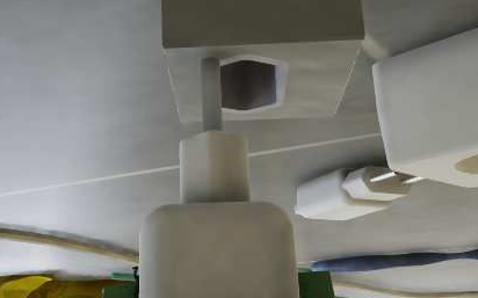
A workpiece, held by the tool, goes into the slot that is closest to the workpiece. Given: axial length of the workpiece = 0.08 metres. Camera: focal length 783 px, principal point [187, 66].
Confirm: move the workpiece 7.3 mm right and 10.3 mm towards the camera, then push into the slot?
No. That move goes the wrong way. Swing the workpiece's tail end 5.5° away from the camera, pivoting on its leading end. Shift the workpiece 7.3 mm right and 10.3 mm away from the camera. Then push it straight in.
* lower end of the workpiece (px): [211, 80]
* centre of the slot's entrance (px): [244, 87]
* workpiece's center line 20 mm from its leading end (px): [214, 169]
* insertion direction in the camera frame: [-0.02, -0.93, 0.36]
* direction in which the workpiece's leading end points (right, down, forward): [-0.02, -0.89, 0.45]
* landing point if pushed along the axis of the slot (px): [210, 73]
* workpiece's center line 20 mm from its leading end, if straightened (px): [214, 172]
